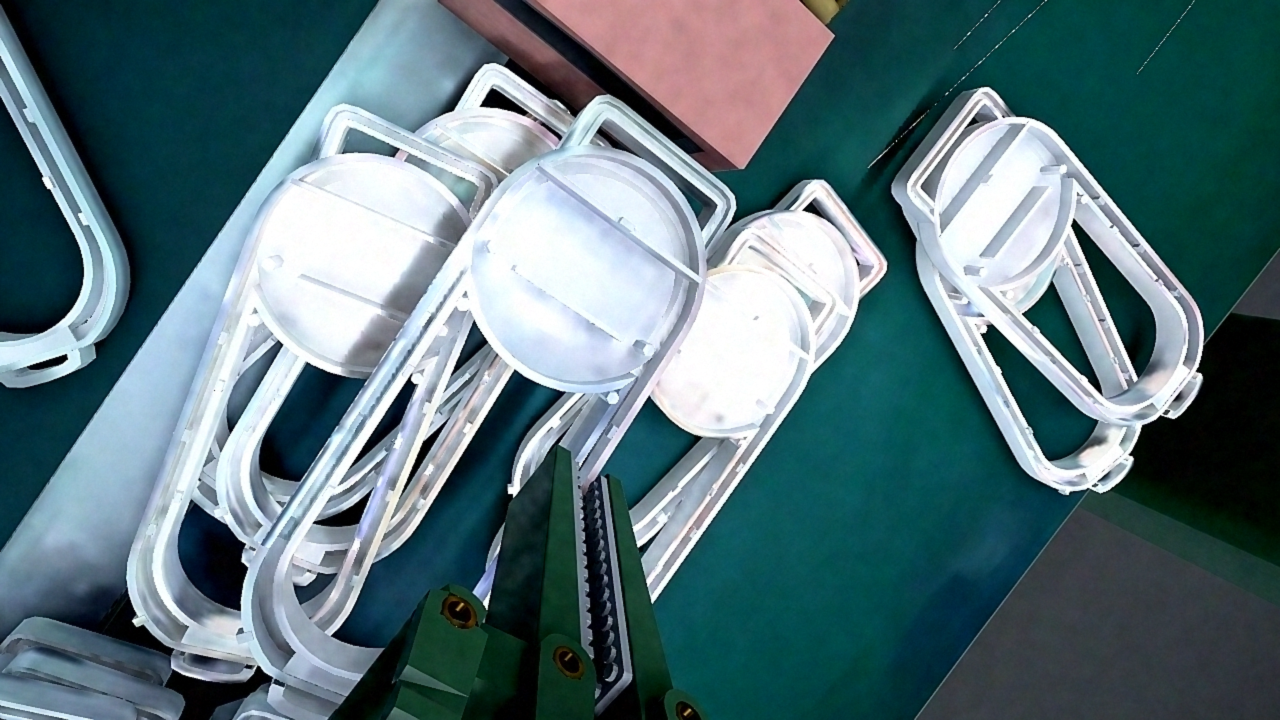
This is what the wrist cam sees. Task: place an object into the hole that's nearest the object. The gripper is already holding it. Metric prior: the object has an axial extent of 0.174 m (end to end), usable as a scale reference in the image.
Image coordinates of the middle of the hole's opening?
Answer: (584, 61)
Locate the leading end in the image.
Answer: (669, 147)
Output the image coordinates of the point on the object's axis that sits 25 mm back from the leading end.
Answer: (618, 225)
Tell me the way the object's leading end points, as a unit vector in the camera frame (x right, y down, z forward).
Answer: [0.54, -0.84, 0.03]
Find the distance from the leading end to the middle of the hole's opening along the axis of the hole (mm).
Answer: 5
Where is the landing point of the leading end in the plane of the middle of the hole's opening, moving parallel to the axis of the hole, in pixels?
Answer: (680, 131)
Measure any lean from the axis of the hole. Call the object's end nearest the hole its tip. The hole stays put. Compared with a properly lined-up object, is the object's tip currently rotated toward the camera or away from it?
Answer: The tip is rotated 5° away from the camera.
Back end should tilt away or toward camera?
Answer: away
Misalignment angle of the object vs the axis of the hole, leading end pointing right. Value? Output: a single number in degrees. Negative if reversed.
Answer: -1
